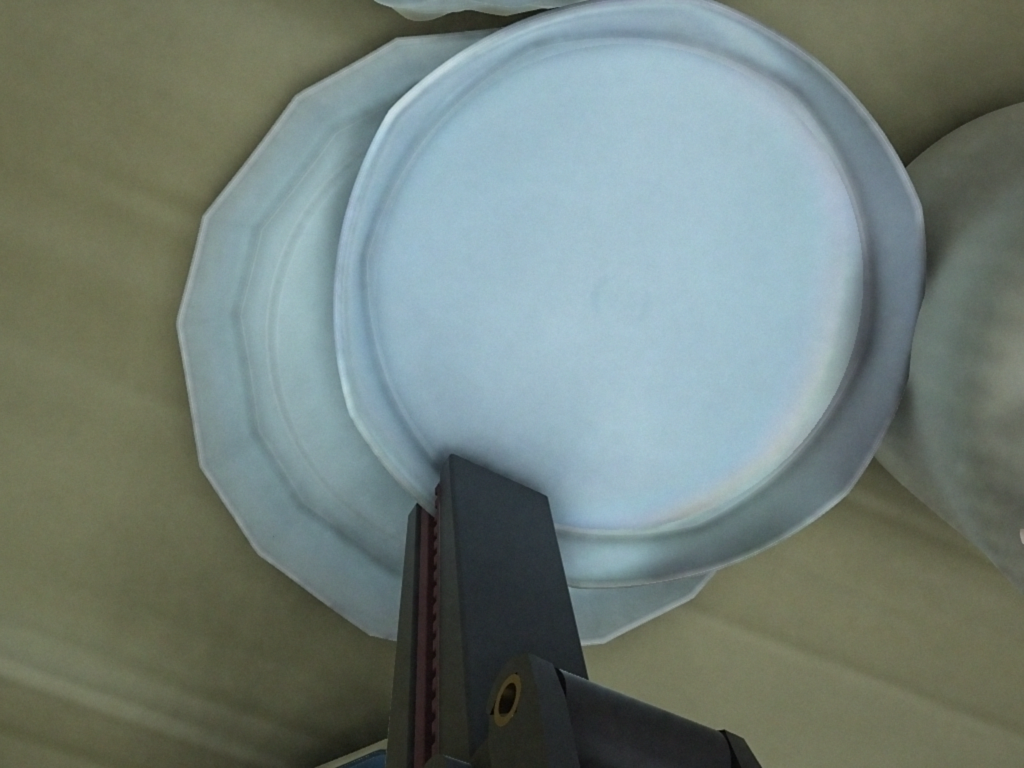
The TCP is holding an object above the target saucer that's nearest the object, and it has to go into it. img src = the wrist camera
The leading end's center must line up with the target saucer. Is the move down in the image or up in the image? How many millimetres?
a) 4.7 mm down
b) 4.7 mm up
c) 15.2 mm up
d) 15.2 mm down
d
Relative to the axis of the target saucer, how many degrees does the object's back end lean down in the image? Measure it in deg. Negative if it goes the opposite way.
0.8
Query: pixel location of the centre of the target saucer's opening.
(507, 363)
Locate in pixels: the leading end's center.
(619, 299)
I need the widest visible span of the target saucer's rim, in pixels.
637 px
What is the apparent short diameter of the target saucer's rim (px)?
612 px
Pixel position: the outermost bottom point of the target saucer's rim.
(507, 656)
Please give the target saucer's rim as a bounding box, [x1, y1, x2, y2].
[185, 30, 818, 651]
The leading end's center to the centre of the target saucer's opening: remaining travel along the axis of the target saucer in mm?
Hard to tell from nearly end-on: about 0 to 16 mm. A look from the side would settle it.
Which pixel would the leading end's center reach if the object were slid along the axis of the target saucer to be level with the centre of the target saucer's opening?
(611, 291)
